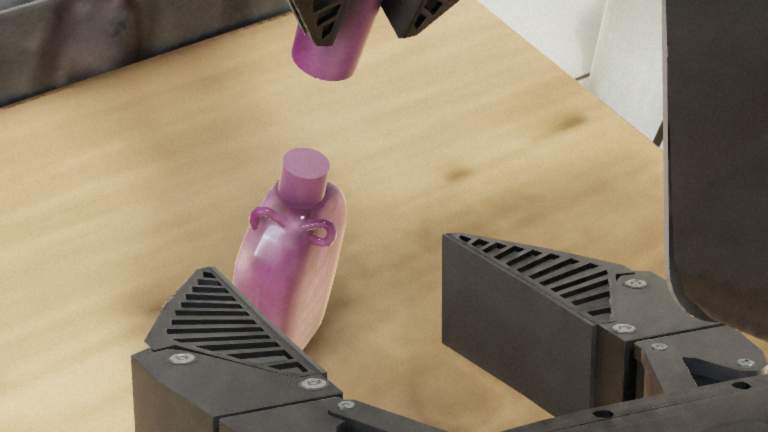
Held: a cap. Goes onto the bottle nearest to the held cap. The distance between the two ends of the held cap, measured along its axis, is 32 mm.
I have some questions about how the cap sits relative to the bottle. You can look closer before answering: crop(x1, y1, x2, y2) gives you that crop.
crop(180, 0, 440, 260)
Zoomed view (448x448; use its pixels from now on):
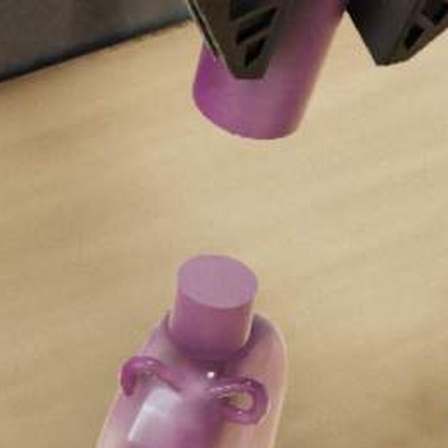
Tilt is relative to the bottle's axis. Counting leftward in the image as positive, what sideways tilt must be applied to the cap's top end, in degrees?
6°
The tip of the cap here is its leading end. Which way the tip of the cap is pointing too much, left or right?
It points too much to the left.
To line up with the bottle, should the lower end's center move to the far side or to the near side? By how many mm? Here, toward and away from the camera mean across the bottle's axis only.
far side, 1.6 mm
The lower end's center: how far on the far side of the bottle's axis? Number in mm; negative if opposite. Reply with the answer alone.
-1.6
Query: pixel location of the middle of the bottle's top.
(217, 280)
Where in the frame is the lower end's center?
(247, 106)
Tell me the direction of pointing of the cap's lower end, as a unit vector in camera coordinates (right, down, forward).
[-0.27, 0.71, 0.65]
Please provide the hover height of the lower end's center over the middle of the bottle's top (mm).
31.4 mm
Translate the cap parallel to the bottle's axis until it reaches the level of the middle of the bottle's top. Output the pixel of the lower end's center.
(215, 287)
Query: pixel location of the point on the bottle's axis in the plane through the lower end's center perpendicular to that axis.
(250, 99)
